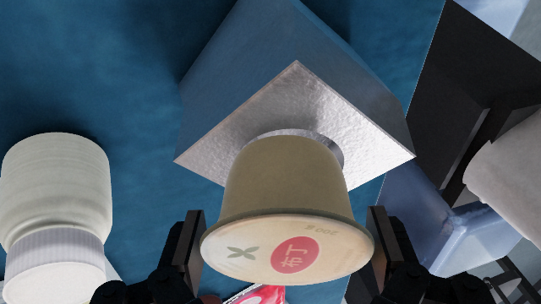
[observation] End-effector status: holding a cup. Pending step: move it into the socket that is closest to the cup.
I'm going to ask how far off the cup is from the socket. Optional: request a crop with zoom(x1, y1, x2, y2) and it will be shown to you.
zoom(100, 0, 390, 290)
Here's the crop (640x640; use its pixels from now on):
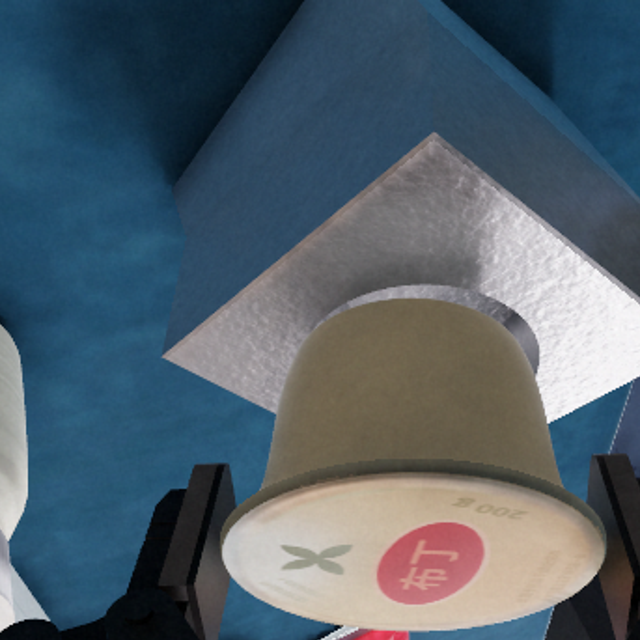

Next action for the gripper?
Shift the cup 2.9 mm right and 20.8 mm farther from the camera. Then slide it straight in.

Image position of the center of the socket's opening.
[421, 365]

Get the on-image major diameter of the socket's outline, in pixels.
237 px

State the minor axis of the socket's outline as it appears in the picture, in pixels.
146 px

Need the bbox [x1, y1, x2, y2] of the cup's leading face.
[296, 293, 522, 425]

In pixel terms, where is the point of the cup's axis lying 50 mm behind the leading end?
[412, 565]

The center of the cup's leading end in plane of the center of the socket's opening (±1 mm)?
no

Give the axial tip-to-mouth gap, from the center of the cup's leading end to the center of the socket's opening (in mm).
16.3 mm

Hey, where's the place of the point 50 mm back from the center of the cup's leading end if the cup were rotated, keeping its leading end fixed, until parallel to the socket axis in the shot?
[413, 562]

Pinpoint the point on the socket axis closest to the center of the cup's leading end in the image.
[422, 415]

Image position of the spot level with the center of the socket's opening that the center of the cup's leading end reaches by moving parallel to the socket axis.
[408, 314]
